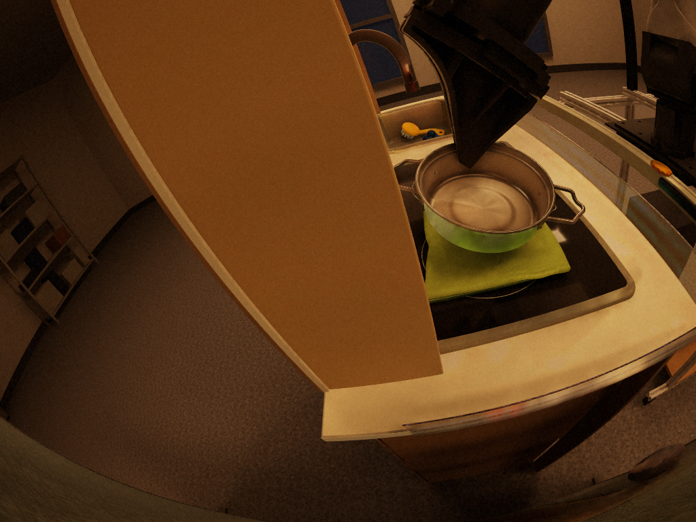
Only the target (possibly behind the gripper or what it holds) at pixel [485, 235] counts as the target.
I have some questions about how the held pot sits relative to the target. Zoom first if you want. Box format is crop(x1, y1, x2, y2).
crop(340, 130, 600, 390)
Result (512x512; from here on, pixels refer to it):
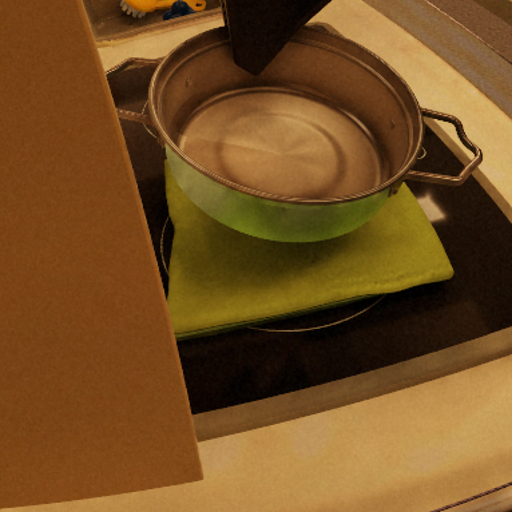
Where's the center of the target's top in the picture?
[286, 207]
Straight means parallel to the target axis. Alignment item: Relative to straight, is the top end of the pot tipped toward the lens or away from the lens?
The top end is tipped 9° toward the lens.
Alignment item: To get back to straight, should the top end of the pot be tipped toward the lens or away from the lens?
The top end should be tipped 9° away from the lens.
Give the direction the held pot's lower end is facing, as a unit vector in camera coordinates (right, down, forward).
[0.21, 0.60, 0.77]
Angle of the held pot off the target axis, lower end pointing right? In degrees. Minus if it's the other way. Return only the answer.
-10
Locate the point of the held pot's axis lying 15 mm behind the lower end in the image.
[284, 127]
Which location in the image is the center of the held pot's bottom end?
[280, 156]
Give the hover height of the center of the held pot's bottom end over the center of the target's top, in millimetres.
23.6
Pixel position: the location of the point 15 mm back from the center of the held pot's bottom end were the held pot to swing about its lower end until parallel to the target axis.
[277, 123]
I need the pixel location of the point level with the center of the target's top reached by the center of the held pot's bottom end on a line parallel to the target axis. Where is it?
[284, 205]
